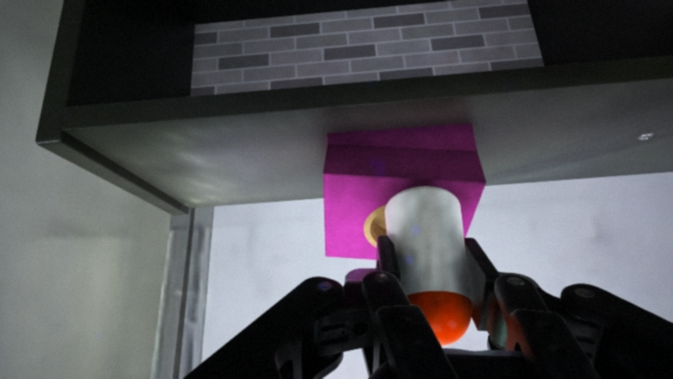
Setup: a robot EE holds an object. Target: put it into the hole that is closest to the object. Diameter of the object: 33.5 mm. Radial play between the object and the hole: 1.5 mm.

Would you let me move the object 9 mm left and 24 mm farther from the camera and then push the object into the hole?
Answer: Not yet. Tilt the object's tail end 9.5° closer to the camera, pivoting on its leading end. Then make that move, and slide it straight in.
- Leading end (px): x=421, y=205
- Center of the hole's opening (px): x=405, y=230
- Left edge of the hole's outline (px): x=370, y=232
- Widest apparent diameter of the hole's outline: 72 px
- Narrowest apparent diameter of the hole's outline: 46 px
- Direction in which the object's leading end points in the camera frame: [0.04, -0.80, 0.60]
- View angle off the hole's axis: 50.0°
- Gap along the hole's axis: 7 mm
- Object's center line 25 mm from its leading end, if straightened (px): x=426, y=249
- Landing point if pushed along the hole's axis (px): x=420, y=195
